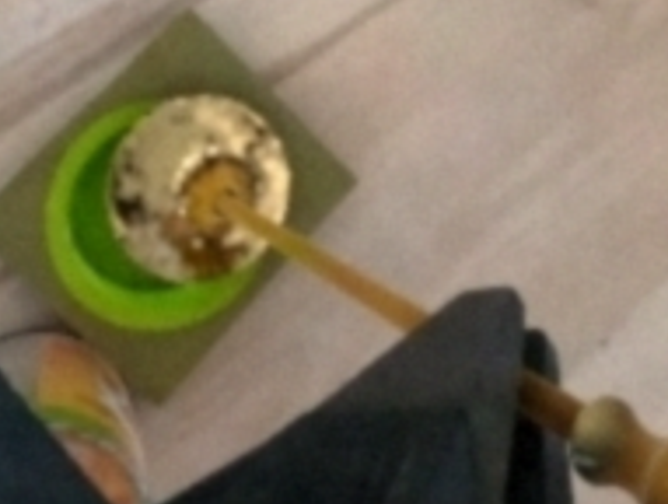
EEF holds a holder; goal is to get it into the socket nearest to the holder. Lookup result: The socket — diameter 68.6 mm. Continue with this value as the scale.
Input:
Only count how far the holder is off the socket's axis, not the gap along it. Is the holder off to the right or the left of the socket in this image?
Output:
The right
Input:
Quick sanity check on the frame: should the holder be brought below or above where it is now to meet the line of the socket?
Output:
Below
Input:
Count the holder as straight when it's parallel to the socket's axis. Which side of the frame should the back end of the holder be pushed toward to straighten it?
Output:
Left
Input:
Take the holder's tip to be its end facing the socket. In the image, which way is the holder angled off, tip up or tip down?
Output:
Tip up
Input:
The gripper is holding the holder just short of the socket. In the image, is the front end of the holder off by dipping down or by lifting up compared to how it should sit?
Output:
up
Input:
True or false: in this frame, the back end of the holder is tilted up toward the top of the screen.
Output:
False
